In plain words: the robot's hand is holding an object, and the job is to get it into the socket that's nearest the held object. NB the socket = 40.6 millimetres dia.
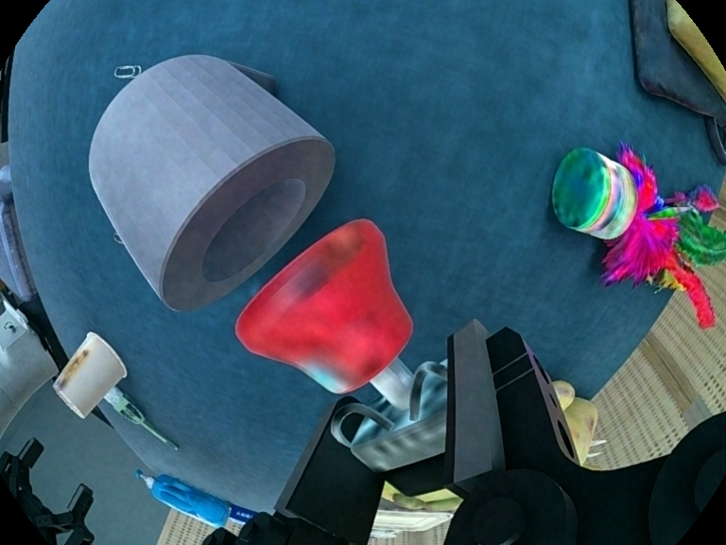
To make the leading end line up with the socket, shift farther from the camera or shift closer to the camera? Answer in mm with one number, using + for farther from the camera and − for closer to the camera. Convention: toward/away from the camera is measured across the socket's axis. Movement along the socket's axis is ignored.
17

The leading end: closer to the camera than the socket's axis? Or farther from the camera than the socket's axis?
Closer

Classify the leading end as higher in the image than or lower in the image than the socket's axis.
Higher

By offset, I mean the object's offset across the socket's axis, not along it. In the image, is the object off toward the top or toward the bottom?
Top

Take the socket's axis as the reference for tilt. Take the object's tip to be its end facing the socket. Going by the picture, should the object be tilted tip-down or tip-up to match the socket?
tip-down

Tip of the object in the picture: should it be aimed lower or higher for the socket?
lower
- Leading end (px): (300, 273)
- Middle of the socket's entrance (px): (256, 232)
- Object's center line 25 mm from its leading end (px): (372, 356)
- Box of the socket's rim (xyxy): [202, 178, 305, 282]
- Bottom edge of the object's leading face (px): (237, 328)
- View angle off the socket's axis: 70 deg
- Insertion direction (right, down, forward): [-0.72, -0.70, 0.00]
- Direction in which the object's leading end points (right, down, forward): [-0.65, -0.76, 0.01]

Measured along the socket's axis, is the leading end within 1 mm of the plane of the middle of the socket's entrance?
No
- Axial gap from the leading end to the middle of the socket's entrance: 21 mm
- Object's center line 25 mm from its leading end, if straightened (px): (379, 350)
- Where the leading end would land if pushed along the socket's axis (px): (242, 213)
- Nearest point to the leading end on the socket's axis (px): (304, 282)
